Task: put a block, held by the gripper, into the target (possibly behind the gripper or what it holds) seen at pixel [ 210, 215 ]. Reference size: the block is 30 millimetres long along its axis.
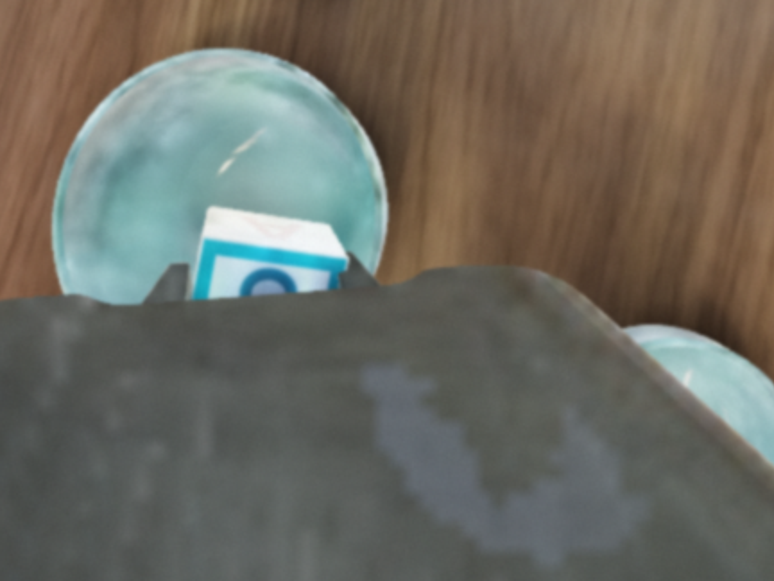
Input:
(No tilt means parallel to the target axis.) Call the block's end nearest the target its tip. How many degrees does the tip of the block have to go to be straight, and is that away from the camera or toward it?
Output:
16°, toward the camera
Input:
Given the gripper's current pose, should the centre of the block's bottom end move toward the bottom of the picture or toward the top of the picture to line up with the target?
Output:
Up
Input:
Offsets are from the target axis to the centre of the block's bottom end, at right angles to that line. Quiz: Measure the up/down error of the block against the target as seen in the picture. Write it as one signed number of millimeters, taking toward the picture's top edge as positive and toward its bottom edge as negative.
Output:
-17.5 mm
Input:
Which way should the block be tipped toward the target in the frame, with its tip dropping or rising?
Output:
dropping
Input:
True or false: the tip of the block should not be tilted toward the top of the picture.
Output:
True
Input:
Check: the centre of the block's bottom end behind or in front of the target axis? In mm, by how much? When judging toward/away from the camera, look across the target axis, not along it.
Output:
13.2 mm in front
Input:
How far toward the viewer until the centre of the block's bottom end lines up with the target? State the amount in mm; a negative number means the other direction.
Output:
-13.2
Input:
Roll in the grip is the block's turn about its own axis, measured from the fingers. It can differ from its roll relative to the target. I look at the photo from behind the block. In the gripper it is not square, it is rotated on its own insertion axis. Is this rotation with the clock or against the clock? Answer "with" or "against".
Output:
with
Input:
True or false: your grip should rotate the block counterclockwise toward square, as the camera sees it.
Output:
True
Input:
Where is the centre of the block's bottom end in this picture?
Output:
(259, 277)
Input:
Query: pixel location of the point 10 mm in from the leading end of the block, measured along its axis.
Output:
(260, 290)
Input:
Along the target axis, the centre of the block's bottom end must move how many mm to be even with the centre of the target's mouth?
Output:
12.3 mm
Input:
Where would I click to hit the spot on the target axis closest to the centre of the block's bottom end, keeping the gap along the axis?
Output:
(192, 218)
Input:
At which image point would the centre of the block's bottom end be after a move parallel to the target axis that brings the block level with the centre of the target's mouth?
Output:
(273, 270)
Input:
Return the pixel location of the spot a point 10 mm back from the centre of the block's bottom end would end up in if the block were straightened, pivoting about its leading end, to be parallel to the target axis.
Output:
(246, 282)
